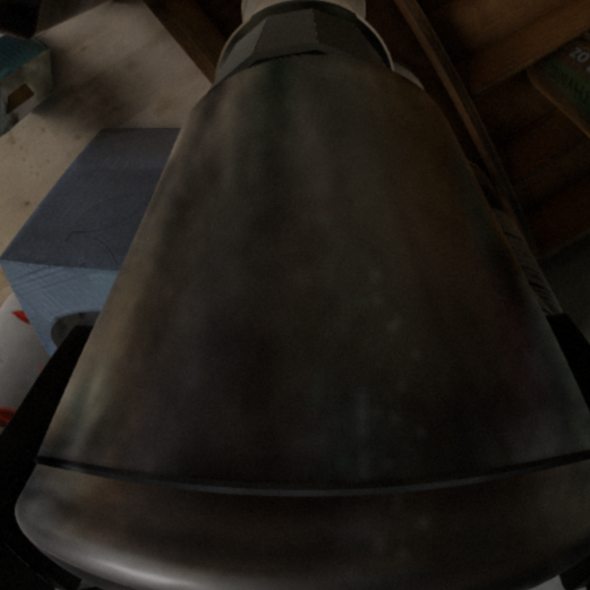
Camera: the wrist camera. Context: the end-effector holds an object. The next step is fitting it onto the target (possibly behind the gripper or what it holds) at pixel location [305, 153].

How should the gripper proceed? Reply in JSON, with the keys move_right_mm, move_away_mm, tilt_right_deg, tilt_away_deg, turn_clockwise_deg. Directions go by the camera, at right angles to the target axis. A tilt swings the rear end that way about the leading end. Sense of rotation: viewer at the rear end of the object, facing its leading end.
{"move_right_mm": -1.8, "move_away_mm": 0.5, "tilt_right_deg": 0, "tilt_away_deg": -16, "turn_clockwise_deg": 0}
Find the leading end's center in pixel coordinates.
(315, 172)
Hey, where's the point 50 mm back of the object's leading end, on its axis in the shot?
(319, 485)
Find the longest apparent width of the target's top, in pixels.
219 px
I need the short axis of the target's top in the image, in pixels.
196 px
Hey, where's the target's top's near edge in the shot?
(301, 43)
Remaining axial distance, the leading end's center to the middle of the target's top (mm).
8.2 mm
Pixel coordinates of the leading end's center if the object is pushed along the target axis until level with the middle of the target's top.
(314, 150)
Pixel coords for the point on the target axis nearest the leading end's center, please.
(305, 175)
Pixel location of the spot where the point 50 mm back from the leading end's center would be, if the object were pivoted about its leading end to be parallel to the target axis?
(323, 456)
